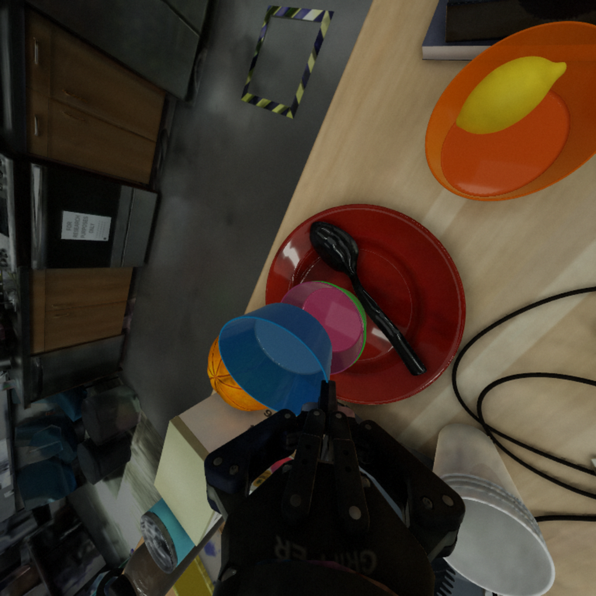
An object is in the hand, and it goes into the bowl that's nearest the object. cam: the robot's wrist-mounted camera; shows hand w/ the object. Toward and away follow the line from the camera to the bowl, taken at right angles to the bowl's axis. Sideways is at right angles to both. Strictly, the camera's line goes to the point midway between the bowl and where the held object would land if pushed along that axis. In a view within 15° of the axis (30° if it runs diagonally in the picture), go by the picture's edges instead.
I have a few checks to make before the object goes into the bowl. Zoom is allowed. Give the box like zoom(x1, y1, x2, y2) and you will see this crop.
zoom(200, 240, 390, 430)
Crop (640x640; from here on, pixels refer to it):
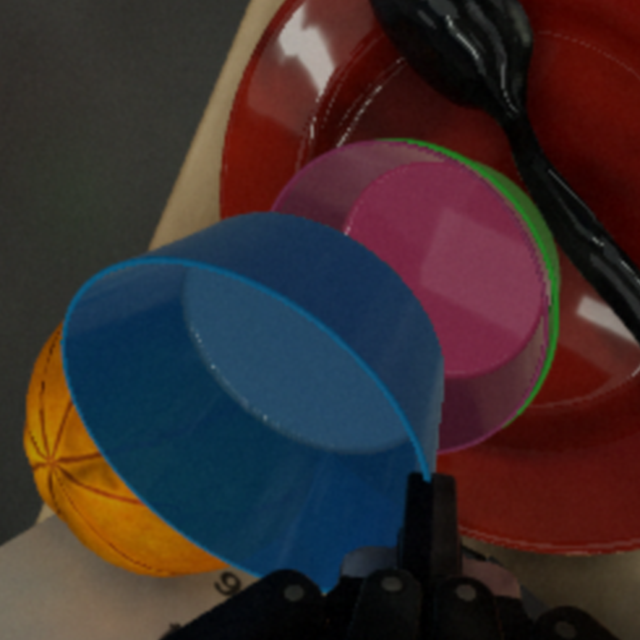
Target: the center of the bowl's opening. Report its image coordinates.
(387, 300)
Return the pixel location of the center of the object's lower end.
(306, 336)
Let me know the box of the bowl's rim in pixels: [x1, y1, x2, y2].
[260, 145, 543, 449]
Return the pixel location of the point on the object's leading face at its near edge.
(409, 283)
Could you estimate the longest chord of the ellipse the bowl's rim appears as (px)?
316 px
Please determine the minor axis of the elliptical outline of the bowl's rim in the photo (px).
268 px
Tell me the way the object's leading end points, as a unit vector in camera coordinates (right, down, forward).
[0.43, -0.46, 0.78]
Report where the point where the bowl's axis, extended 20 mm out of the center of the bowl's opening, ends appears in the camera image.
(361, 315)
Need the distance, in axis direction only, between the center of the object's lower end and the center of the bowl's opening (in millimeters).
42 mm
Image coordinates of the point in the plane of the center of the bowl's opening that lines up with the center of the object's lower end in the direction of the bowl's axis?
(366, 302)
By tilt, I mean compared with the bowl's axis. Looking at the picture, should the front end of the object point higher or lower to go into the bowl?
lower
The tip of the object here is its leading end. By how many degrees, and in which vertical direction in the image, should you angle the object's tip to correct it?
17.0° down
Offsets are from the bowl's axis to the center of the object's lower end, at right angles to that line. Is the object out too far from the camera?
Yes
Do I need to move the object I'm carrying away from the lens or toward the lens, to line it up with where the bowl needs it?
I need to move it toward the lens.
